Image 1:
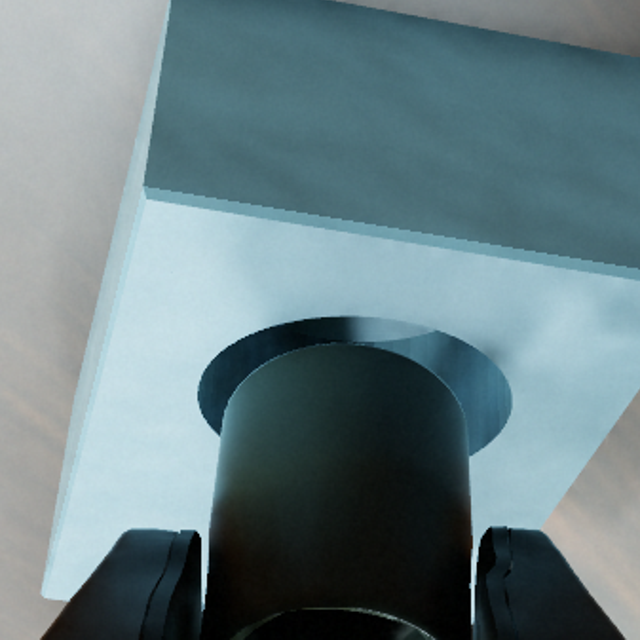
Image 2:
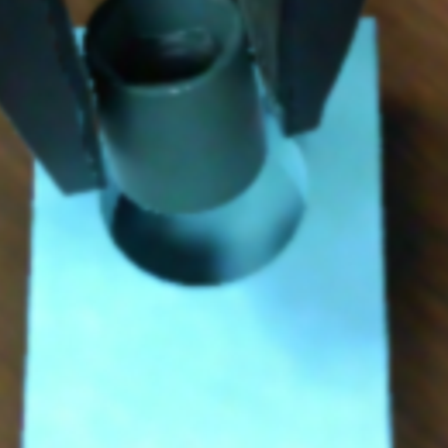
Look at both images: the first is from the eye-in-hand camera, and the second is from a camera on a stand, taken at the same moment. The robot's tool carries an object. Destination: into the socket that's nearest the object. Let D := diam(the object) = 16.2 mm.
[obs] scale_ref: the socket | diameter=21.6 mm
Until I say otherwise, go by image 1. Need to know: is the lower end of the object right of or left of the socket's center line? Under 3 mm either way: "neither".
neither
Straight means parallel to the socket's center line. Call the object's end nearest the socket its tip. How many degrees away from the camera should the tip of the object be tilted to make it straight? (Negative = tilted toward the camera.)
-15.2°
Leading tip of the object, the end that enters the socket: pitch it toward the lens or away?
Toward the lens
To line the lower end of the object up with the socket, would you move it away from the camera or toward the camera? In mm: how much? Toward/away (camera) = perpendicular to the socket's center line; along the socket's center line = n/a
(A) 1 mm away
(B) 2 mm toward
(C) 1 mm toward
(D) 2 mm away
D
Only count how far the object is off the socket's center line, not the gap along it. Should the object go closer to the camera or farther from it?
Farther
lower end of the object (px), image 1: [344, 429]
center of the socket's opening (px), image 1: [354, 403]
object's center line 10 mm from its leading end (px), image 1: [340, 555]
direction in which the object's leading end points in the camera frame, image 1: [0.02, -0.47, 0.88]
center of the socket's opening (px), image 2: [202, 188]
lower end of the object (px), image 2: [189, 155]
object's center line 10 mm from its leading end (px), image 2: [175, 90]
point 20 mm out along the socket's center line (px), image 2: [187, 103]
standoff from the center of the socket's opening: 3 mm
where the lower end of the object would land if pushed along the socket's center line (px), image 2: [191, 168]
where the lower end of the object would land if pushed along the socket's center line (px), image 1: [346, 384]
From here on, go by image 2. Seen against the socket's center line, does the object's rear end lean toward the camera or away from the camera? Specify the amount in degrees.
15.2 degrees away
